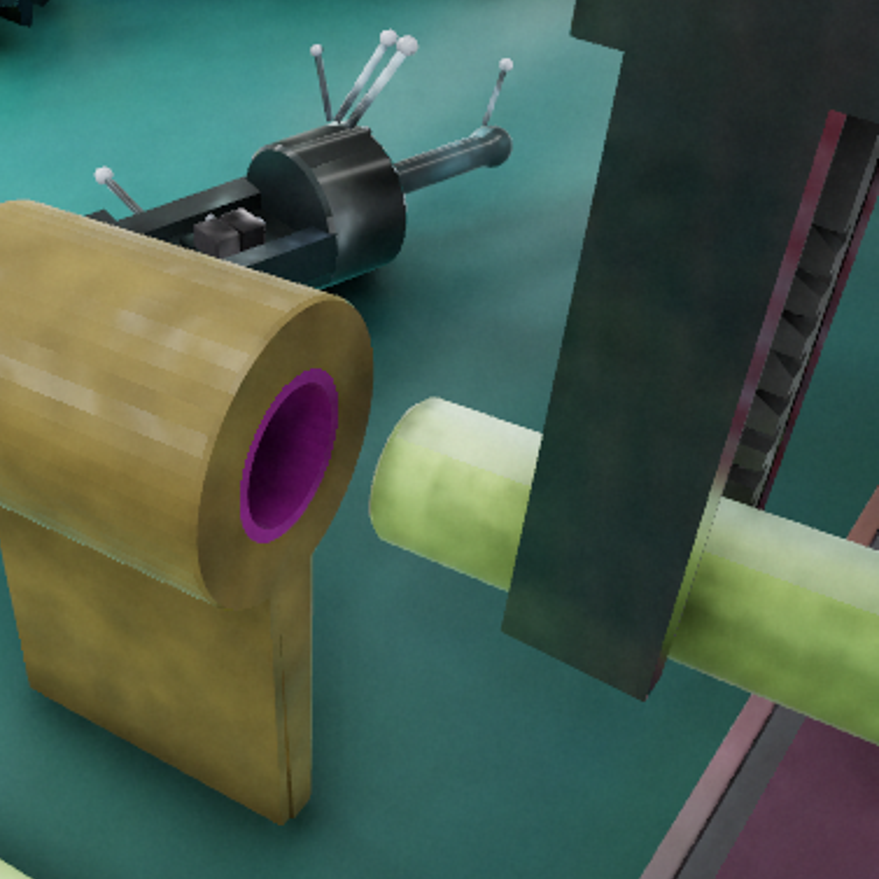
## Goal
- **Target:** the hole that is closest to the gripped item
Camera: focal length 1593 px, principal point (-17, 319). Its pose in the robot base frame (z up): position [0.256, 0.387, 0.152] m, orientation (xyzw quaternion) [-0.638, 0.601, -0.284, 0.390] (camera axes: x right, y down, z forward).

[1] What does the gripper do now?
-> Move the gripped item 3.0 mm down in the image and 1.6 mm closer to the camera. Then slide it straight in.
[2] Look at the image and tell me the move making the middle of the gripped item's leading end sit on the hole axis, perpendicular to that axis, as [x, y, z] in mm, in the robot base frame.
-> [-2.7, 1.8, -1.1]
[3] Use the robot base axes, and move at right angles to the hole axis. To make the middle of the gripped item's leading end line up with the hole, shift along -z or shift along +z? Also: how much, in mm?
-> 1.1 mm -z
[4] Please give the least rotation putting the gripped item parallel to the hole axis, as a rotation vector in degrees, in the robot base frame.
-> [0, 0, 0]
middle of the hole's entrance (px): (290, 456)
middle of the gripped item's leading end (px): (400, 465)
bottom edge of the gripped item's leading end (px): (373, 536)
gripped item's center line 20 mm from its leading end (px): (607, 544)
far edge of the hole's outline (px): (320, 467)
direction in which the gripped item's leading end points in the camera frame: [-0.75, -0.29, 0.59]
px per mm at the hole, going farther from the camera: 4.4
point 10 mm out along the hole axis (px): (382, 492)
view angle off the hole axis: 65 degrees
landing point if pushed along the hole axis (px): (308, 430)
